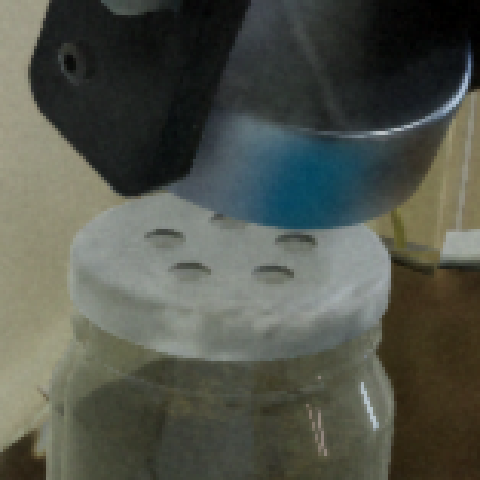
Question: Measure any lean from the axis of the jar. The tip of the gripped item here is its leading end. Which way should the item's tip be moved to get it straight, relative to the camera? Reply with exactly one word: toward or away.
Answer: toward
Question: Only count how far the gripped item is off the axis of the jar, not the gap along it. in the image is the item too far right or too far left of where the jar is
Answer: too far right
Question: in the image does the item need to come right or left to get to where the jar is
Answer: left
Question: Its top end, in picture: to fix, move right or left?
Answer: left
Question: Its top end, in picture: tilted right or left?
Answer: right
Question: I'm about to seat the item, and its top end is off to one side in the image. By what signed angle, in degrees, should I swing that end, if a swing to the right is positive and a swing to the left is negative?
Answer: -15.1°
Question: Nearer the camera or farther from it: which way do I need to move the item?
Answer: Nearer the camera.
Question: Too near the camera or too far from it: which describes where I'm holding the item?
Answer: Too far from it.
